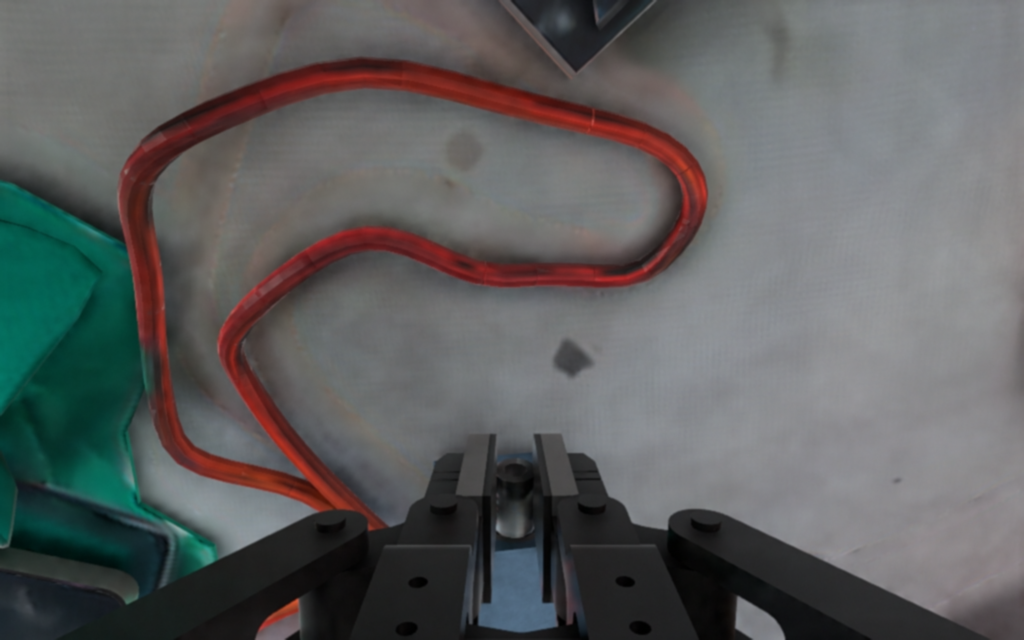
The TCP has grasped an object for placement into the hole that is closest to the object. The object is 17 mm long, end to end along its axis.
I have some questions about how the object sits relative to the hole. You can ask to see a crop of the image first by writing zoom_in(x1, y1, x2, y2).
zoom_in(420, 420, 610, 610)
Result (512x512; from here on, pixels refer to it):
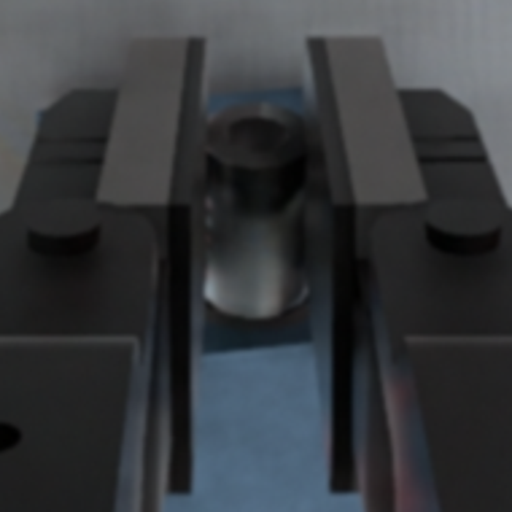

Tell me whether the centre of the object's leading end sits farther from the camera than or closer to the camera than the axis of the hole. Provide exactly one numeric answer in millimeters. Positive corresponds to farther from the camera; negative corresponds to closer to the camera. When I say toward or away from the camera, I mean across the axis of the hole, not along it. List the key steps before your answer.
Leading end at (255, 291), hole at (253, 268)
Gap along the axis ≈ 1.6 mm
Pushed straight in, it lands at (255, 306)
Its miss has a component of 37.7 px closer to the camera
Scale that way ≈ 6.88 px/mm
Offset = 37.7 / 6.88 = 5.5 mm
So: -5.5
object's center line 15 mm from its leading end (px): (256, 154)
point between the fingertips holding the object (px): (256, 171)
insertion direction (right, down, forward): [0.00, 0.94, 0.34]
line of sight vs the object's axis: 51°
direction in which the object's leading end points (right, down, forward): [0.00, 0.94, 0.35]
